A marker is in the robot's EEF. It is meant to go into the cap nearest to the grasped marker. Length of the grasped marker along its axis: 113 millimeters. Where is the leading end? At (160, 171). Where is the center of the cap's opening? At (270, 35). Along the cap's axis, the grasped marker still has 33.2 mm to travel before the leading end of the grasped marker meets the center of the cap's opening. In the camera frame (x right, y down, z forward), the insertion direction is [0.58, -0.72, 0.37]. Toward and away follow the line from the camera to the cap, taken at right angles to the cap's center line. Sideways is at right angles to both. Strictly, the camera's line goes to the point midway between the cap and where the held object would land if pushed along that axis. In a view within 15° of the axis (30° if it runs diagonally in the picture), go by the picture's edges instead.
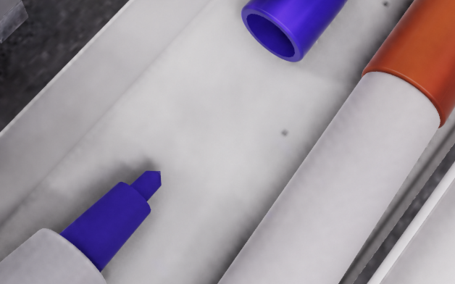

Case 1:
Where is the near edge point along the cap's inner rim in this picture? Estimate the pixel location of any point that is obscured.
(278, 27)

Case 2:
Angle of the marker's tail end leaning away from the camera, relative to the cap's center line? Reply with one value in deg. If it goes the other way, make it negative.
-8

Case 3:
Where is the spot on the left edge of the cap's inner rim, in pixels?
(247, 15)

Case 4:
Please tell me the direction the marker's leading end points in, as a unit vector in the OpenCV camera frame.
[0.58, -0.65, 0.50]

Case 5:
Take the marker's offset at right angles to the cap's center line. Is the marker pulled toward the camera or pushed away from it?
pushed

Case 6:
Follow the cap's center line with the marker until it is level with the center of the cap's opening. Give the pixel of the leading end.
(269, 45)

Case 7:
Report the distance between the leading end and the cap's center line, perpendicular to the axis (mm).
4.4 mm
